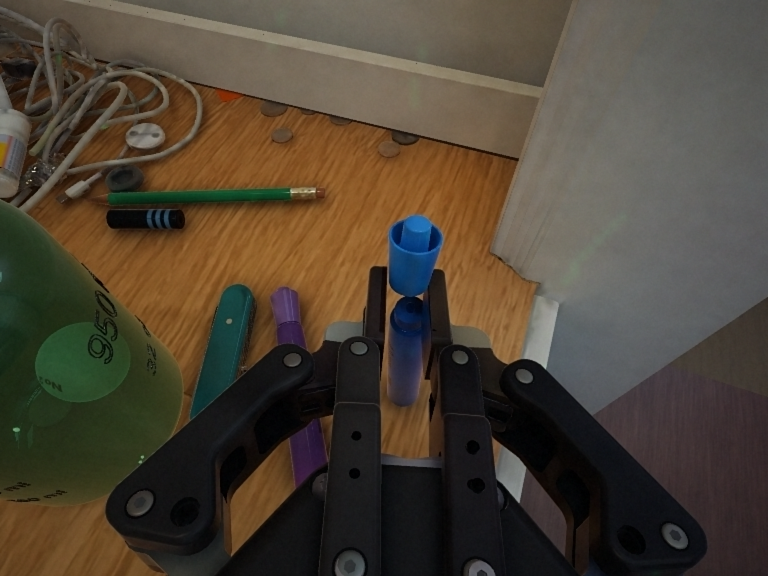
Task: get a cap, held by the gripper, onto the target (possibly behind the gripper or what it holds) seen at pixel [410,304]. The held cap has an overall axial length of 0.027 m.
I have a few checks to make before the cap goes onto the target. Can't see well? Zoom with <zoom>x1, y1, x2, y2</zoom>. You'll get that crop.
<zoom>340, 220, 460, 340</zoom>
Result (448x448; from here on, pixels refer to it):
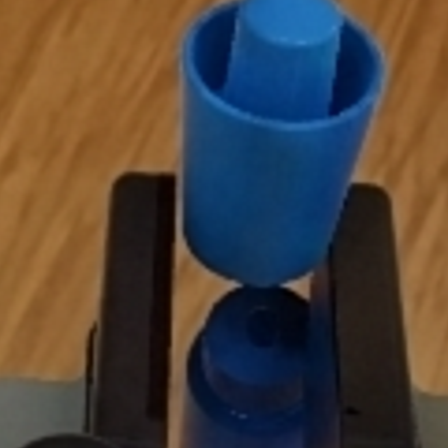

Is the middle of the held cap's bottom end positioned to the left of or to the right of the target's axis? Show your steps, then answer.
Lower end at [255, 232], target at [264, 317]
Gap along the axis ≈ 13.0 mm
Pushed straight on, it lands at [250, 299]
Its miss has a component of 15.8 px to the left
Scale that way ≈ 9.71 px/mm
Offset = 15.8 / 9.71 = 1.6 mm
=> left

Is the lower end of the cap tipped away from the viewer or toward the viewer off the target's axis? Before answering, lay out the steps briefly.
Lower end at [255, 232]
20 mm back along its center line: [280, 76]
If it were straight, that would be at [265, 108]
The difference has a component of 36.0 px away from the viewer
At about 9.17 px/mm, that's 36.0 / 9.17 = 3.9 mm
Its upper end leans asin(3.9 / 20) = 11° that way, so its lower end points toward the viewer
=> toward

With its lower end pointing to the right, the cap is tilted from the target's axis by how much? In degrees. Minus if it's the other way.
-3

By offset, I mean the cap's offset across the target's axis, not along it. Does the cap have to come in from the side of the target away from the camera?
Yes

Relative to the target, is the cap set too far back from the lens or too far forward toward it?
Too far back from the lens, 1.9 mm.
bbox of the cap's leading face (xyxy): [180, 179, 330, 288]
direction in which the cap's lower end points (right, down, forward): [-0.07, 0.67, 0.73]
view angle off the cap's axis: 44 degrees
